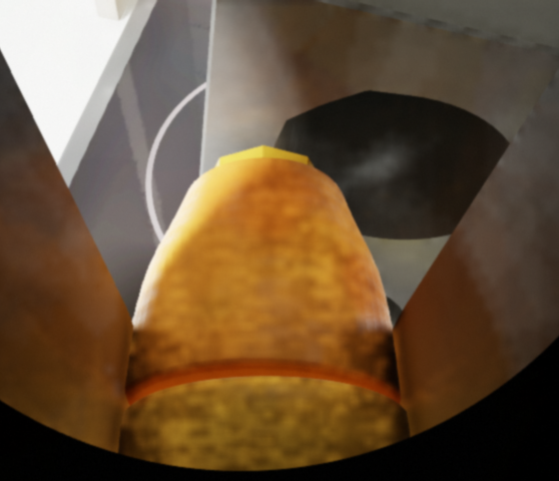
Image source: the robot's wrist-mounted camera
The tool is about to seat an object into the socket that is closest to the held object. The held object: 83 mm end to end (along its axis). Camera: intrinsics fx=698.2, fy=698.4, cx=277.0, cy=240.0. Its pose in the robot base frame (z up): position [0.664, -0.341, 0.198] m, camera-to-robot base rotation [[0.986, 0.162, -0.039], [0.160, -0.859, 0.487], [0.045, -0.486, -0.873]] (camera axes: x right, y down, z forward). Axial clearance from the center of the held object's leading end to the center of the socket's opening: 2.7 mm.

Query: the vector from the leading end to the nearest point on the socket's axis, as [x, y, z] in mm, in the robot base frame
[19.4, 0.0, 3.3]

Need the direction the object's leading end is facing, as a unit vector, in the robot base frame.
[-0.15, 0.99, -0.05]

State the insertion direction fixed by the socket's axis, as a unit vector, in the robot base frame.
[0.00, 1.00, 0.00]

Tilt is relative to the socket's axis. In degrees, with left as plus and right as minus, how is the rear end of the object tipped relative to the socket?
-9°

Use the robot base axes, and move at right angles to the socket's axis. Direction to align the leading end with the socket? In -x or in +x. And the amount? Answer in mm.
19.4 mm +x

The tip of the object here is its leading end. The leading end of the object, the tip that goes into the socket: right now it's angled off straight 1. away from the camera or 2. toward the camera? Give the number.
1

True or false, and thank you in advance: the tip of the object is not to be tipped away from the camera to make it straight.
True

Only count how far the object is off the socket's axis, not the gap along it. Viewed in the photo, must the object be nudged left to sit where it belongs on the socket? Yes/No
No

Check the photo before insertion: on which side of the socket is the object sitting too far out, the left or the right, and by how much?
The left, 19.5 mm

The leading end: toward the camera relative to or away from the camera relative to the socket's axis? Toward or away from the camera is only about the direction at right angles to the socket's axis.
away

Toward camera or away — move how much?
2.9 mm toward the camera.

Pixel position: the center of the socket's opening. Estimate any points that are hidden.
[390, 175]

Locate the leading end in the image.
[264, 182]

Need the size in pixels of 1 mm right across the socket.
6.4

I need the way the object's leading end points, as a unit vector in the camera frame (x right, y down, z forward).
[0.01, -0.85, 0.53]

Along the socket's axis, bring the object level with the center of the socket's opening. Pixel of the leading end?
[267, 168]

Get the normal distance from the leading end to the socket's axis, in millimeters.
19.7

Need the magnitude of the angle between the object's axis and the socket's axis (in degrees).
9
